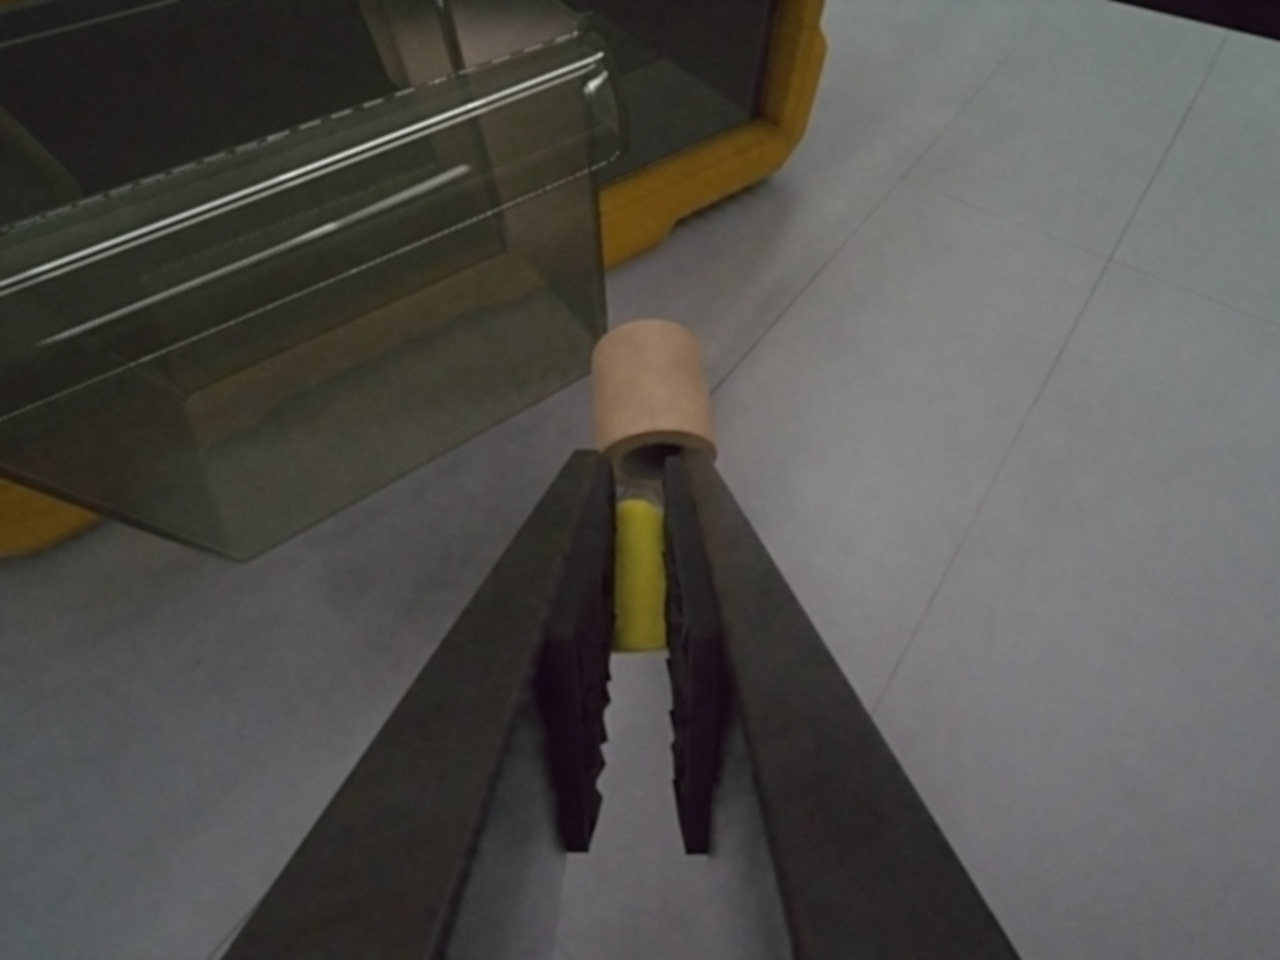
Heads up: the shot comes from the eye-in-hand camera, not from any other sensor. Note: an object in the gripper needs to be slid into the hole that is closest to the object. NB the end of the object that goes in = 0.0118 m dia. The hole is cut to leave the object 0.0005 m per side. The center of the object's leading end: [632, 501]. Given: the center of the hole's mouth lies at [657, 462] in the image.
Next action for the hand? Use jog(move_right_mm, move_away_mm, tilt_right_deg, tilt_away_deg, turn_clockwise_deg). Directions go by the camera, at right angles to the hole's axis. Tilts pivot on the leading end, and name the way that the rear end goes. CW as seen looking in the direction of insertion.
jog(4.8, -1.0, 0, -7, 0)
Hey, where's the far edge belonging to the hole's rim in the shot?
[657, 479]
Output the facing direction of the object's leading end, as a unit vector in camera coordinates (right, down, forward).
[-0.08, -0.93, 0.35]
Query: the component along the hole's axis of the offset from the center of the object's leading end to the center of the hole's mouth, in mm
6.5
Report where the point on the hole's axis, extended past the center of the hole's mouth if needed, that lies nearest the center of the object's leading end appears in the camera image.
[660, 496]
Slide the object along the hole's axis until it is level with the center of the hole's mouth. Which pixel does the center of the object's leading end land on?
[629, 467]
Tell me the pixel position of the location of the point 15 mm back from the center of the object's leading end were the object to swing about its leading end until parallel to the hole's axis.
[638, 588]
